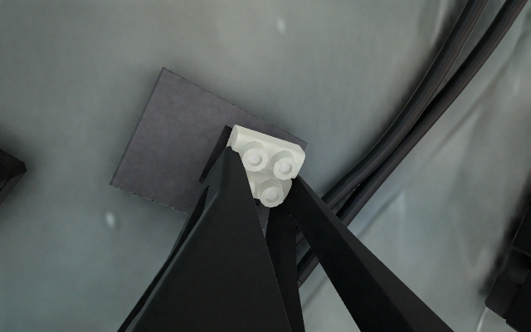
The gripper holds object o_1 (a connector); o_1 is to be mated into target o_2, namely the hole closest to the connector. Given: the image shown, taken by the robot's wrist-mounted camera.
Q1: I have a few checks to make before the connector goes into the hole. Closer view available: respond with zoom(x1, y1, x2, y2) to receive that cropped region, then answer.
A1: zoom(150, 70, 350, 270)
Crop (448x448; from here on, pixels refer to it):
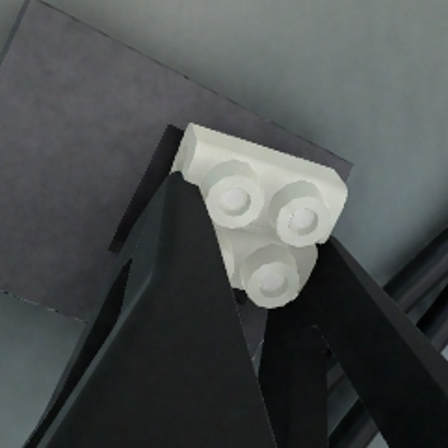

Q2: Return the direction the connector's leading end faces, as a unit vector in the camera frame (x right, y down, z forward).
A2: [-0.19, -0.45, 0.87]

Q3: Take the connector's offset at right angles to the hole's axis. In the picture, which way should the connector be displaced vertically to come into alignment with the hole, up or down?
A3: Down

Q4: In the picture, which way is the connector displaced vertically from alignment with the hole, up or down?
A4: Up

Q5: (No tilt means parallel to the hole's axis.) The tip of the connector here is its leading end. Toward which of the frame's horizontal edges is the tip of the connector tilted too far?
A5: Toward the top edge

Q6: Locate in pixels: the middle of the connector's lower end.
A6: (237, 200)

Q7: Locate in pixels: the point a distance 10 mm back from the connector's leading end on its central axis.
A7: (249, 230)

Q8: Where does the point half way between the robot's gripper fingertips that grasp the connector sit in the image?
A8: (236, 229)

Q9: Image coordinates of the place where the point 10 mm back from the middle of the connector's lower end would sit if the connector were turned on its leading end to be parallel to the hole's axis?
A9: (253, 215)

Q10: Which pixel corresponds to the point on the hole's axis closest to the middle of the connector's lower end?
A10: (212, 224)

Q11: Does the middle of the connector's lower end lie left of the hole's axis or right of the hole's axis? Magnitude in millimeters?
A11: Right, 4 mm

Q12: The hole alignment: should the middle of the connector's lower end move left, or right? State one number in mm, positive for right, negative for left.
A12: -4

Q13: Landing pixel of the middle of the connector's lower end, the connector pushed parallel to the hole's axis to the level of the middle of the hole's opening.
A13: (233, 196)

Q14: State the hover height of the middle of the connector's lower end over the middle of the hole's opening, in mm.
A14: 3 mm

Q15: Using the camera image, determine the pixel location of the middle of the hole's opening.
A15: (208, 218)

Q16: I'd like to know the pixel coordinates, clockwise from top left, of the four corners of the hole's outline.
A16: (168, 123), (303, 189), (243, 305), (107, 249)

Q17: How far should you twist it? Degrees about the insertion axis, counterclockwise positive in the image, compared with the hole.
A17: -8

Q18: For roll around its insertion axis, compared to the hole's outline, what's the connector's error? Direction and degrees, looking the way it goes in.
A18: Counterclockwise 8°

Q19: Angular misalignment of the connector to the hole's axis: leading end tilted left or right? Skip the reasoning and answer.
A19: Right

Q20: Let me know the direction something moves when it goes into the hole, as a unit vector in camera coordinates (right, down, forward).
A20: [-0.26, -0.23, 0.94]

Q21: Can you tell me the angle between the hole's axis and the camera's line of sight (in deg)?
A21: 18°

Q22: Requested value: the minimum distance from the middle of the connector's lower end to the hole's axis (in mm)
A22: 5 mm
